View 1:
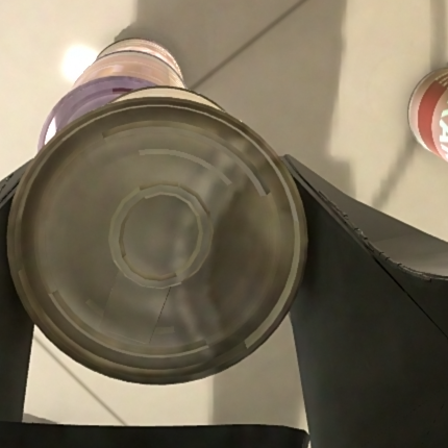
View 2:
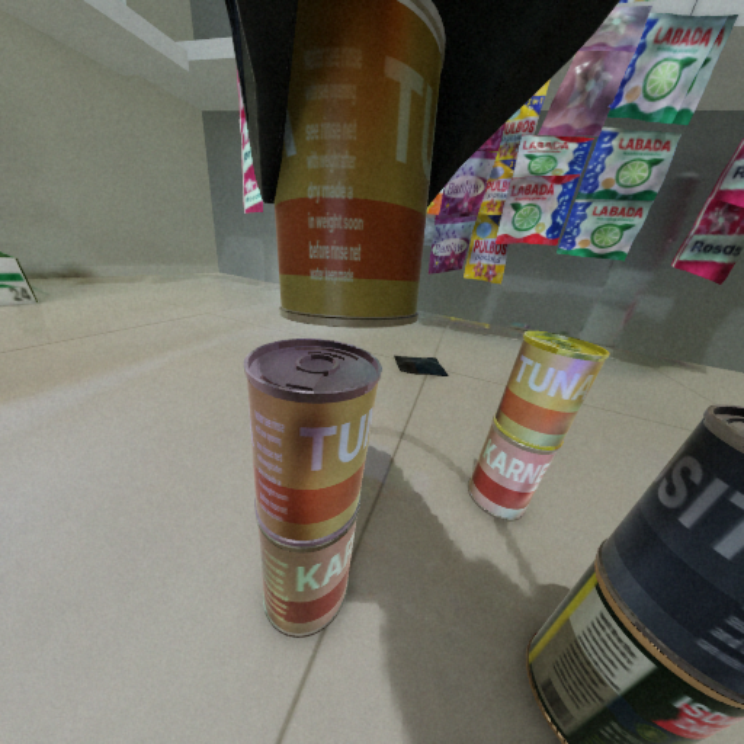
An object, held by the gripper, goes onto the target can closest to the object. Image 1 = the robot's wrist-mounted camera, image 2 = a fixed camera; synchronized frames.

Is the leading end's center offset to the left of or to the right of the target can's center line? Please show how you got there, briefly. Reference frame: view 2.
Leading end at (350, 315), target can at (316, 359)
Gap along the axis ≈ 17.9 mm
Pushed straight on, it lands at (346, 357)
Its miss has a component of 29.5 px to the right
Scale that way ≈ 2.42 px/mm
Offset = 29.5 / 2.42 = 12.2 mm
Answer: Right
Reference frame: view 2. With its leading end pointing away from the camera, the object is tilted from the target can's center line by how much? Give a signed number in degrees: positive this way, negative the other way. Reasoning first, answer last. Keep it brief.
If it were straight, the object would be seen about 77° from end-on
It's seen about 82° from end-on
Its rear end leans 82 - 77 = 5° further from the camera, so its leading end points nearer to the camera
Answer: -5
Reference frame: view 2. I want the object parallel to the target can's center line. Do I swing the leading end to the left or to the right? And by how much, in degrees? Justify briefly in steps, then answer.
Leading end at (350, 315)
50 mm back along its center line: (353, 166)
If it were straight, that would be at (364, 162)
The difference has a component of 9.8 px to the left
At about 3.06 px/mm, that's 9.8 / 3.06 = 3.2 mm
Its rear end leans asin(3.2 / 50) = 4° that way, so its leading end points to the right
Answer: 4 degrees left
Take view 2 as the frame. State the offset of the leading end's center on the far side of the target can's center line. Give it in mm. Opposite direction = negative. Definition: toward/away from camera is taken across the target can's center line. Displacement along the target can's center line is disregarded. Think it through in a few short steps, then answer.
View 2: leading end at (350, 315), target can at (316, 359)
View 1: leading end at (161, 177), target can at (120, 159)
Let g be the gap along the axis, d the offset away from view 2's camera, and s the offset to the right in view 2
s ≈ 12.2 mm
In view 2 it looks 18.2 mm out along the axis: 0.92 g + 0.39 d - 0.02 s = 18.2
In view 1 it looks 2.6 mm out along the axis: 0.26 g - 0.94 d + 0.22 s = 2.6
Solving: g = 17.9 mm, d = 5.0 mm
Answer: 5.0
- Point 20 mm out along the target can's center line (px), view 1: (116, 177)
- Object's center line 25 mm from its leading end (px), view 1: (160, 193)
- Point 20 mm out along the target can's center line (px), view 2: (318, 310)
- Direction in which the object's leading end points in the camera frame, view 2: [-0.05, 0.94, 0.34]
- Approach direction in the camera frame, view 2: [-0.13, 0.90, 0.41]
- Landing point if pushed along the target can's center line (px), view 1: (161, 161)
